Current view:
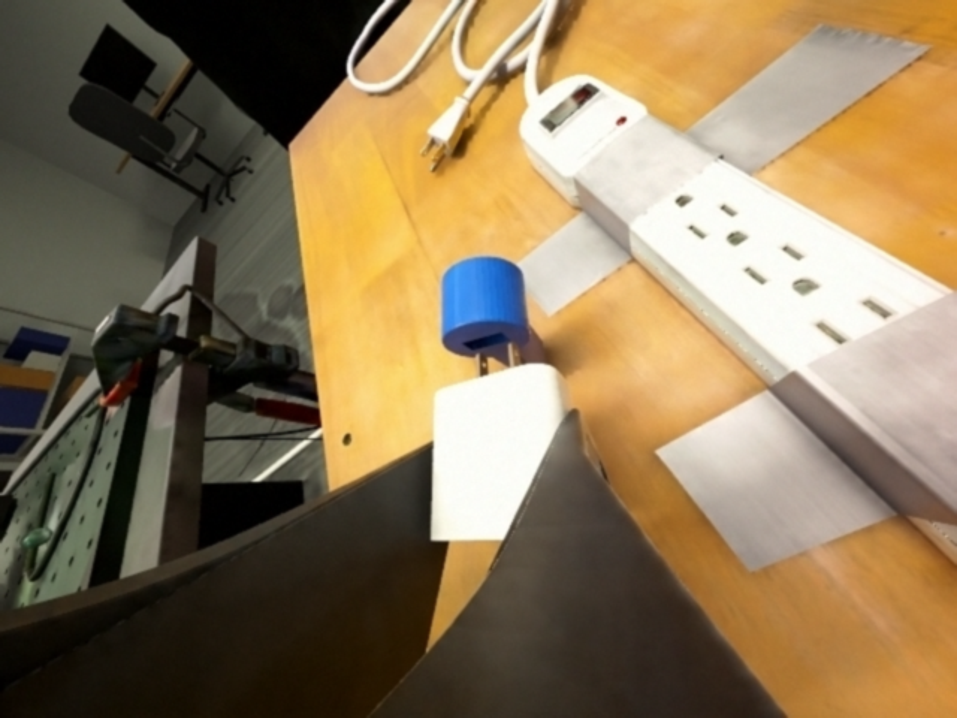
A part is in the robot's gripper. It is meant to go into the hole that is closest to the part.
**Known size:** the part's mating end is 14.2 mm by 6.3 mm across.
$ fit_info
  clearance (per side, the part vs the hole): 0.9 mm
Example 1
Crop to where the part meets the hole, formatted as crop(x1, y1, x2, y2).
crop(410, 290, 600, 480)
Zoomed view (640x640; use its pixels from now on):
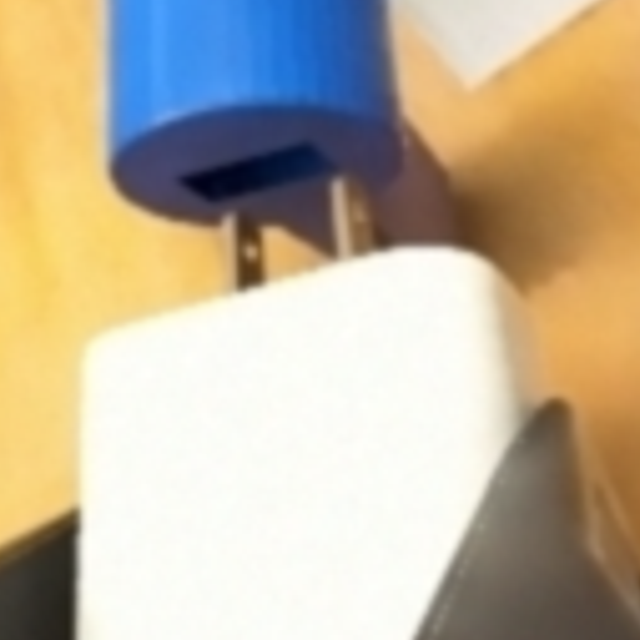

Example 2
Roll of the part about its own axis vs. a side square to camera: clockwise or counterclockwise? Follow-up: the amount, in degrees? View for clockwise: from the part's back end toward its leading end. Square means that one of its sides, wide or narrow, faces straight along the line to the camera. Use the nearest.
Counterclockwise, 25°

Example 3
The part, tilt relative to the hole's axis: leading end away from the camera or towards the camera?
Away

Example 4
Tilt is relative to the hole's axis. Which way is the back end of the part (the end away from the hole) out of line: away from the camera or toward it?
Toward it

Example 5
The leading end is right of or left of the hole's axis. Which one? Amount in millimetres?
Right, 4 mm

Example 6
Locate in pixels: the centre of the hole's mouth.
(257, 174)

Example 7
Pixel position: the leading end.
(294, 199)

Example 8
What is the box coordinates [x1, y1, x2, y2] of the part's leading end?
[222, 166, 367, 229]

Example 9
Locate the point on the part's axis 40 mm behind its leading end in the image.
(326, 596)

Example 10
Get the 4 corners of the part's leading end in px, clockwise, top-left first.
(222, 207), (342, 166), (367, 191), (250, 229)

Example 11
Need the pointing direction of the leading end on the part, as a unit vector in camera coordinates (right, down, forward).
[-0.04, -0.88, 0.48]

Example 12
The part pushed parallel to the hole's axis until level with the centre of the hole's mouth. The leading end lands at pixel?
(292, 171)

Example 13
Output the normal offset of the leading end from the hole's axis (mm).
4 mm
